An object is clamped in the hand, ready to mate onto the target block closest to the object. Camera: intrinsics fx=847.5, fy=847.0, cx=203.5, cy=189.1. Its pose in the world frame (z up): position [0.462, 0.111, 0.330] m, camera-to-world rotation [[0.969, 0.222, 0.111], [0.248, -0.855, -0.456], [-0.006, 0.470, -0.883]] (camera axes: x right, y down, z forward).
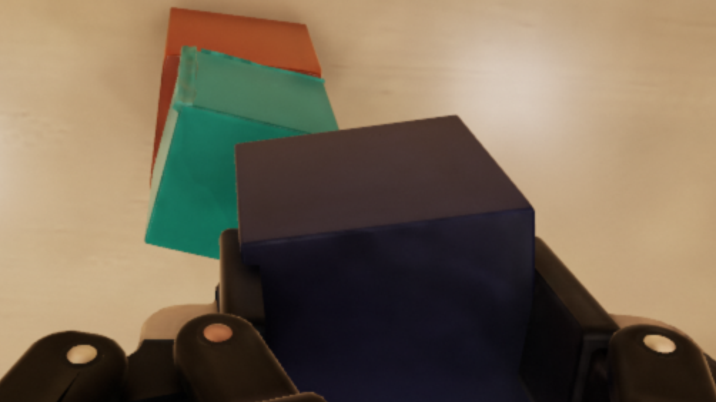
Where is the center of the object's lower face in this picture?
(353, 227)
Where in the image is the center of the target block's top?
(238, 193)
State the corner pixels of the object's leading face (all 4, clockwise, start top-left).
(233, 142), (457, 113), (463, 305), (260, 328)
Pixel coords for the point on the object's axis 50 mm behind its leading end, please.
(393, 350)
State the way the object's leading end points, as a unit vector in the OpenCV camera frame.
[0.02, -0.40, 0.92]
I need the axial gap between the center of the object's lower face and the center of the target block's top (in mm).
32.6 mm
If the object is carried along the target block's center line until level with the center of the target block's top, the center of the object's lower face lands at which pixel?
(335, 165)
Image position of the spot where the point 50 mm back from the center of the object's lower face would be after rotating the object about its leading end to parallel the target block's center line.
(394, 368)
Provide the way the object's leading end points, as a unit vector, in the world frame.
[0.03, -0.07, -1.00]
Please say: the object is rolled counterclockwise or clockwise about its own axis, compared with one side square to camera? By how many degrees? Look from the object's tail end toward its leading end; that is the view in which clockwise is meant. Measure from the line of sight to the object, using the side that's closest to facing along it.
clockwise, 12°
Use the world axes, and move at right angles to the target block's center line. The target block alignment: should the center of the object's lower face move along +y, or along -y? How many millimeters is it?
-y, 14.9 mm
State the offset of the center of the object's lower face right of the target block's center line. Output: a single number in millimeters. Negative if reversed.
26.9
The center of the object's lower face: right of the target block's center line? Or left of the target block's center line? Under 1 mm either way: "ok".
right
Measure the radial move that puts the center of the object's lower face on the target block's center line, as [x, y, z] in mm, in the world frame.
[-22.7, -14.9, 0.0]
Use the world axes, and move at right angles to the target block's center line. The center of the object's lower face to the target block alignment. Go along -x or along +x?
-x
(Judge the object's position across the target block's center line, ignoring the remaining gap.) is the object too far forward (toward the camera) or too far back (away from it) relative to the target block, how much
too far forward, 3.6 mm
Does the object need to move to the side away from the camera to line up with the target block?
Yes
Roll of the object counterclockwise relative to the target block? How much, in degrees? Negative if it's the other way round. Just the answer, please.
23
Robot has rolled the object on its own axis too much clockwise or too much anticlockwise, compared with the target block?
anticlockwise
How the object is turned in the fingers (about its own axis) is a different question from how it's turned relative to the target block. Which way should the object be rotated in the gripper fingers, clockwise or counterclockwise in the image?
Clockwise
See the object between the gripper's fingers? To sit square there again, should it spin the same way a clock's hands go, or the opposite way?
It should spin the same way as a clock's hands, by 9°.
